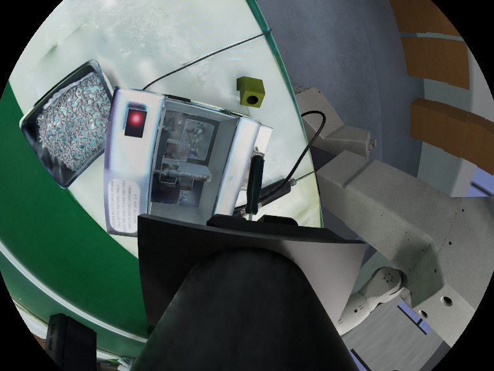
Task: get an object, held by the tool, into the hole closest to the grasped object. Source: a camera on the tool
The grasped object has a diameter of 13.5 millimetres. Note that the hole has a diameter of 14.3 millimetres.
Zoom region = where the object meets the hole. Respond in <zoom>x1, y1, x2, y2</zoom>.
<zoom>200, 80, 340, 220</zoom>
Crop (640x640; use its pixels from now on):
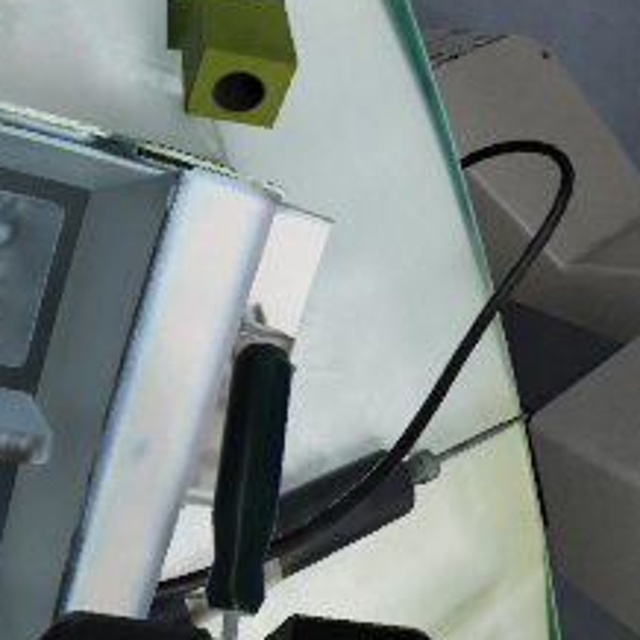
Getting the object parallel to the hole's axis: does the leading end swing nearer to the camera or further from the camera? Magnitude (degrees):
8 degrees further
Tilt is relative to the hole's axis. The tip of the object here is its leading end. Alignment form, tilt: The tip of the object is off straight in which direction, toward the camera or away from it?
The tip is off straight by 8° toward the camera.
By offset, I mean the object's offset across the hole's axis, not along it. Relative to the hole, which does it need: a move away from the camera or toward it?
toward
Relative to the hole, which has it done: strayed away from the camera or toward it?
away
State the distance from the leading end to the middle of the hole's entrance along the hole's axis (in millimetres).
90.3
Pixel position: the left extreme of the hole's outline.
(214, 95)
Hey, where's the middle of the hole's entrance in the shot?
(239, 92)
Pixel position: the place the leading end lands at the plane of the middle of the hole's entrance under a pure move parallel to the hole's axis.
(238, 100)
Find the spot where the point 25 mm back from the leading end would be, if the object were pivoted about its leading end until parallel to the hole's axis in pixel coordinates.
(273, 446)
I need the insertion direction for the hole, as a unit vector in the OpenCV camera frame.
[-0.05, -0.90, 0.43]
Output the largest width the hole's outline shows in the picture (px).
50
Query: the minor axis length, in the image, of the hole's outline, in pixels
38
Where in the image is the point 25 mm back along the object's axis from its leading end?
(252, 452)
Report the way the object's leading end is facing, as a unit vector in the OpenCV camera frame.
[0.13, -0.95, 0.29]
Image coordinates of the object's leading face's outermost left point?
(238, 347)
